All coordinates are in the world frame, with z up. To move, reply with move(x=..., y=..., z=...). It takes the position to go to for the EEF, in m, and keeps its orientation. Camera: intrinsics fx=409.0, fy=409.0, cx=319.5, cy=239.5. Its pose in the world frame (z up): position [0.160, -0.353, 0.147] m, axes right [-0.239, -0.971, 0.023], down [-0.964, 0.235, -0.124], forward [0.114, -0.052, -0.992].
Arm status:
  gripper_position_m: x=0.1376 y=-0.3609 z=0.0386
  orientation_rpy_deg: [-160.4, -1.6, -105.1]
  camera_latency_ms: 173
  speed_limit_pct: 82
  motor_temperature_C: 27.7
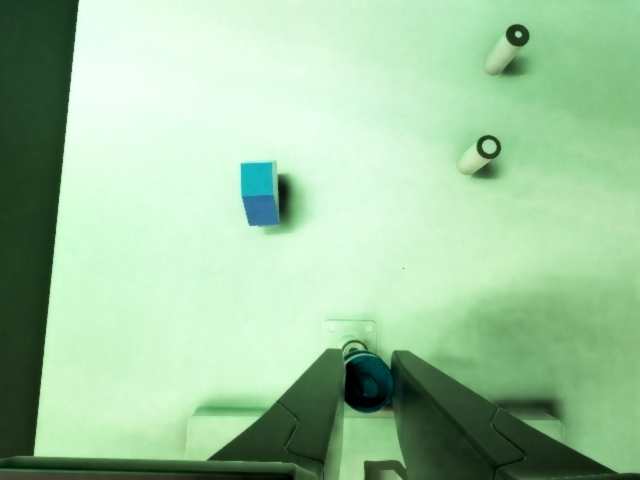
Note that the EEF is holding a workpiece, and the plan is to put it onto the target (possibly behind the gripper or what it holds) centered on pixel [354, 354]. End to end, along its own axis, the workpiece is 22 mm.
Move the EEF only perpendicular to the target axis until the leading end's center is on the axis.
move(x=0.1427, y=-0.3610, z=0.0386)
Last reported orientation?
[-160.4, -1.6, -105.1]
